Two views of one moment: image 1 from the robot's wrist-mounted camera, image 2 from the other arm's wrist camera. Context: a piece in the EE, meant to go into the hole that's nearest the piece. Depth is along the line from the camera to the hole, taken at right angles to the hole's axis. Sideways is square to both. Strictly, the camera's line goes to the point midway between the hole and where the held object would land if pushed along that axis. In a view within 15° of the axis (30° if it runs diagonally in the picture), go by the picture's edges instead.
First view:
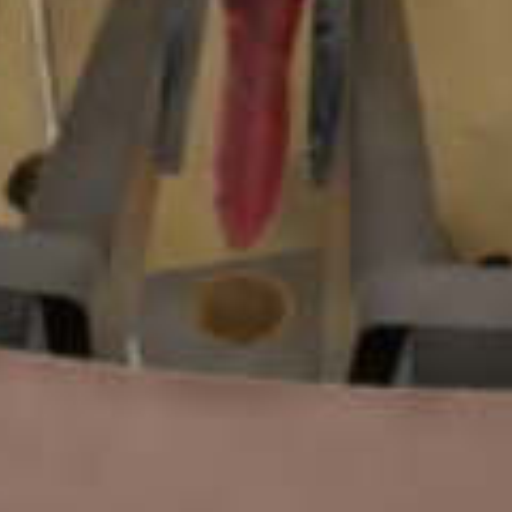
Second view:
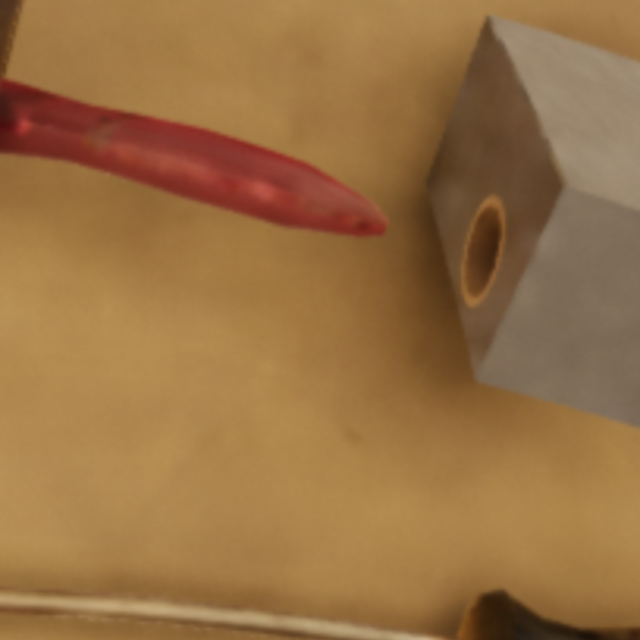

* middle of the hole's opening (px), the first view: [240, 307]
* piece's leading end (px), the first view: [240, 246]
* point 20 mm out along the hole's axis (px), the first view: [239, 240]
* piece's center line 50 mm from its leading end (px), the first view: [255, 70]
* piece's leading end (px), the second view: [384, 226]
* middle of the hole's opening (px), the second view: [482, 251]
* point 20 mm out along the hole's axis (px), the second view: [374, 225]
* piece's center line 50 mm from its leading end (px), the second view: [109, 140]
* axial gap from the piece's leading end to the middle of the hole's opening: 18.3 mm
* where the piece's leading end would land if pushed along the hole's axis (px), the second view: [482, 250]
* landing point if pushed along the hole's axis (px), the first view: [241, 307]
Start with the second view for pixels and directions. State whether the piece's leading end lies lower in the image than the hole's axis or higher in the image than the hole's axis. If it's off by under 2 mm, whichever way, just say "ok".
ok
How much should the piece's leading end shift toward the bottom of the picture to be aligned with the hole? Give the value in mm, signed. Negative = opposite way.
+0.1
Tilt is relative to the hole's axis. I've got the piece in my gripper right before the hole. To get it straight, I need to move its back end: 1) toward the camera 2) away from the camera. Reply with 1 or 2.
2
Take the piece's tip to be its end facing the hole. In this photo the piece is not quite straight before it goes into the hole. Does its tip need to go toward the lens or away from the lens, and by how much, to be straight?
Toward the lens, 4°
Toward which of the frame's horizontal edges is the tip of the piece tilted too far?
Toward the bottom edge
